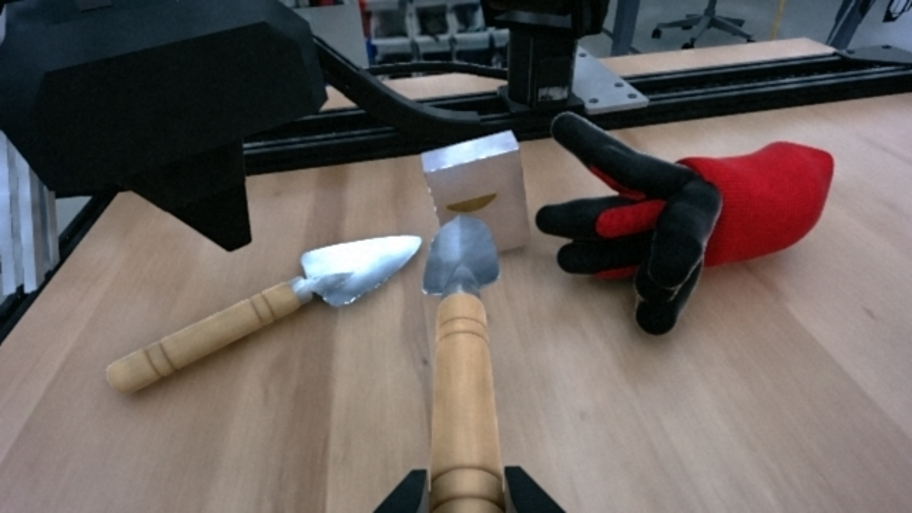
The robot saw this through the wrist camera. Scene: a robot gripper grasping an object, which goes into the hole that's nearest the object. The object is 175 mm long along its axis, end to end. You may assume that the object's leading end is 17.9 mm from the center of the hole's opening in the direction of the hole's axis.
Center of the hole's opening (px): [472, 205]
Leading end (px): [460, 215]
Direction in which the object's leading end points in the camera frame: [0.00, -0.51, 0.86]
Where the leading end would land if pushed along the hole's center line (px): [455, 196]
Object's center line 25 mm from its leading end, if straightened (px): [467, 245]
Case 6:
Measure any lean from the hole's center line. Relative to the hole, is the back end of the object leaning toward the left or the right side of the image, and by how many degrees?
Toward the left side, 5 degrees
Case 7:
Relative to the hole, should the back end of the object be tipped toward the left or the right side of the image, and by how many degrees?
Toward the right side, 5 degrees
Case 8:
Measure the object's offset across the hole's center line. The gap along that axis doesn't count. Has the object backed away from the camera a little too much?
No
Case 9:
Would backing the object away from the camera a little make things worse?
No
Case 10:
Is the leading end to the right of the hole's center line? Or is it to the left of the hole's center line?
Left
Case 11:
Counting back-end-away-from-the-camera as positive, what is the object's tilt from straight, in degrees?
-11 degrees
